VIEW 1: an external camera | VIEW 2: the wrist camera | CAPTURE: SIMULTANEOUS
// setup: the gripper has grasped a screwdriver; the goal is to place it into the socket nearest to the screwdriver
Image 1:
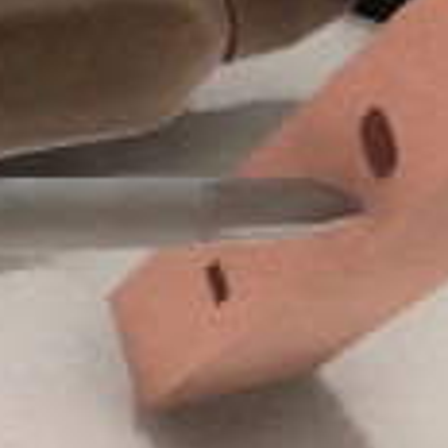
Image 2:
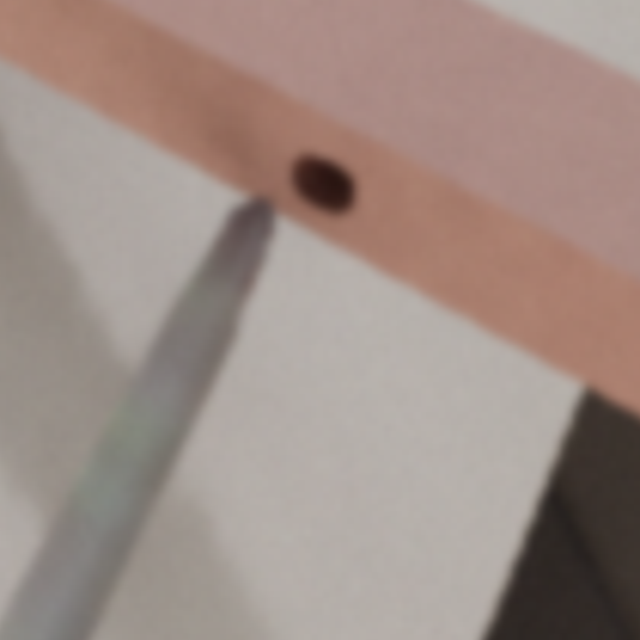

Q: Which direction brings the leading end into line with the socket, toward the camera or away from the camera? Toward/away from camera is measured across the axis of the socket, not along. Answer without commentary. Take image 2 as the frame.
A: toward
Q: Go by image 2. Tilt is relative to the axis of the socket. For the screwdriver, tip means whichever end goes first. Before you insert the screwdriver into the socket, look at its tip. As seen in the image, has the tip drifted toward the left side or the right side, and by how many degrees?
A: The left side, 4.8 degrees
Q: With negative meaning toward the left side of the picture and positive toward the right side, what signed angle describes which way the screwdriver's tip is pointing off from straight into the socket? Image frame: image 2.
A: -4.8°
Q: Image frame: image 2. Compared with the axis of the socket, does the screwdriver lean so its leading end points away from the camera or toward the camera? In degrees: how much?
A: 9.4 degrees away
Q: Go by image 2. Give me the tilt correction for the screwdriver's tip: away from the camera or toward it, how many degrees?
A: Toward the camera, 9.4°
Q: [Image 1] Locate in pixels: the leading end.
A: (360, 208)
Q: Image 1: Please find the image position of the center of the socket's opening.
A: (378, 143)
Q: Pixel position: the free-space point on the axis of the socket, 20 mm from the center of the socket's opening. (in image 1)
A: (154, 186)
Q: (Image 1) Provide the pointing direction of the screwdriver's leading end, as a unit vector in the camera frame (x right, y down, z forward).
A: [0.79, 0.01, 0.61]
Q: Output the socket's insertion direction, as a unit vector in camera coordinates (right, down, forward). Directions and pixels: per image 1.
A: [0.81, -0.16, 0.56]
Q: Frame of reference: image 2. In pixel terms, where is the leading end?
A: (265, 202)
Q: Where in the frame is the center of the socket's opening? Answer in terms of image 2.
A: (323, 184)
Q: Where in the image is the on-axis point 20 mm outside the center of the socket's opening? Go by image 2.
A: (219, 342)
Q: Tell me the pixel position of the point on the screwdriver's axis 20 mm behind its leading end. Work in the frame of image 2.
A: (189, 349)
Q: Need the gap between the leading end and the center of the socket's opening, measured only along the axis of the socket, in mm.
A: 1
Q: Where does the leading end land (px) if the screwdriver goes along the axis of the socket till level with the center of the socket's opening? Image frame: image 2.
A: (272, 192)
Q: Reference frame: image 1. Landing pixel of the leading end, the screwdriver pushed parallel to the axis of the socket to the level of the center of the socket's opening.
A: (374, 205)
